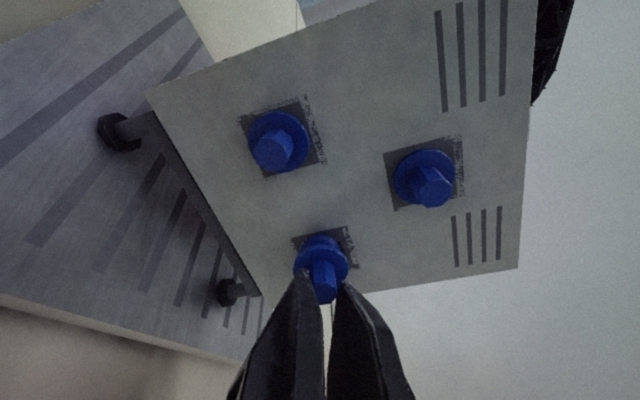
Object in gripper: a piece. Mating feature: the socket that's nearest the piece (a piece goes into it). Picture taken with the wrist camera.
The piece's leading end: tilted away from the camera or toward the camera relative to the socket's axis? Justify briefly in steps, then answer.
Leading end at (319, 248)
20 mm back along its center line: (321, 278)
If it were straight, that would be at (316, 281)
The difference has a component of 2.3 px toward the camera
At about 1.83 px/mm, that's 2.3 / 1.83 = 1.3 mm
Its back end leans asin(1.3 / 20) = 4° that way, so its leading end points away from the camera
=> away
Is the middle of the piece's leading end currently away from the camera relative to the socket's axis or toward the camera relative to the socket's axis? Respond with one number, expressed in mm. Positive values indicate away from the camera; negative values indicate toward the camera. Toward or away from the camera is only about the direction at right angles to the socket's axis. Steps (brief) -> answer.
Leading end at (319, 248), socket at (324, 254)
Gap along the axis ≈ 2.5 mm
Pushed straight in, it lands at (319, 244)
Its miss has a component of 8.8 px toward the camera
Scale that way ≈ 1.63 px/mm
Offset = 8.8 / 1.63 = 5.4 mm
=> -5.4
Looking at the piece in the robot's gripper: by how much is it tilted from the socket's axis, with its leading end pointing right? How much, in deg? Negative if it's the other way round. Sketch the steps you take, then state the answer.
Leading end at (319, 248)
20 mm back along its center line: (321, 278)
If it were straight, that would be at (316, 281)
The difference has a component of 4.6 px right
At about 2.53 px/mm, that's 4.6 / 2.53 = 1.8 mm
Its back end leans asin(1.8 / 20) = 5° that way, so its leading end points left
=> -5
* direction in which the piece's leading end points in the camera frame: [-0.04, -0.43, 0.90]
